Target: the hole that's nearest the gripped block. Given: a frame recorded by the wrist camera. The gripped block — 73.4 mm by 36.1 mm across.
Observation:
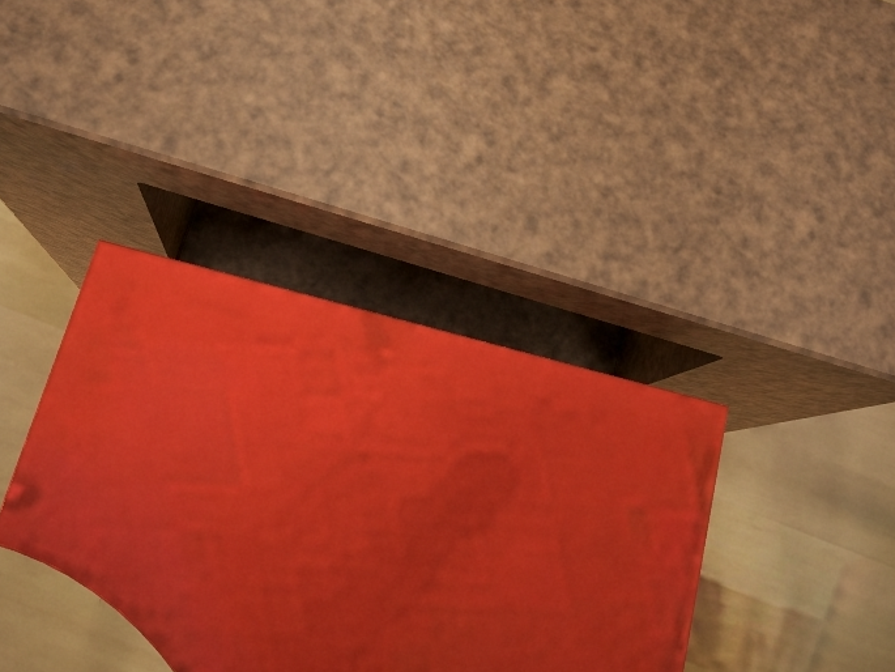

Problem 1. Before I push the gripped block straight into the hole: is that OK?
Not yet. Roll the gripped block 6 degrees clockwise, as seen from its back end. Shift the gripped block 8.4 mm away from the camera. Then push it straight in.
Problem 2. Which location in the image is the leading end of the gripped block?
(404, 350)
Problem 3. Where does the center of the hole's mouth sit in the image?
(414, 307)
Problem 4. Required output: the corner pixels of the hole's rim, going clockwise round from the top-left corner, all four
(136, 181), (725, 357), (610, 397), (172, 269)
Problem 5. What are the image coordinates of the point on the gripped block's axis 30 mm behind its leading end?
(343, 580)
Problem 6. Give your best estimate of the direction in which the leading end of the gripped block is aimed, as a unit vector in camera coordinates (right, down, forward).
[0.25, -0.94, 0.24]
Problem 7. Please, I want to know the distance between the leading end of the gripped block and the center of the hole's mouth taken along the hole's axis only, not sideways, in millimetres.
8.2 mm
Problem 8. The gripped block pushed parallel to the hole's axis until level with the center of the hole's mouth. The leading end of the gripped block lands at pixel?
(420, 292)
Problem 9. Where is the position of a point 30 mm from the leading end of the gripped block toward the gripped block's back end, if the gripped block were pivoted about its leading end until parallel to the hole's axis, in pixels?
(343, 580)
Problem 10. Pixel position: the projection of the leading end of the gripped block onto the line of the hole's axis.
(399, 361)
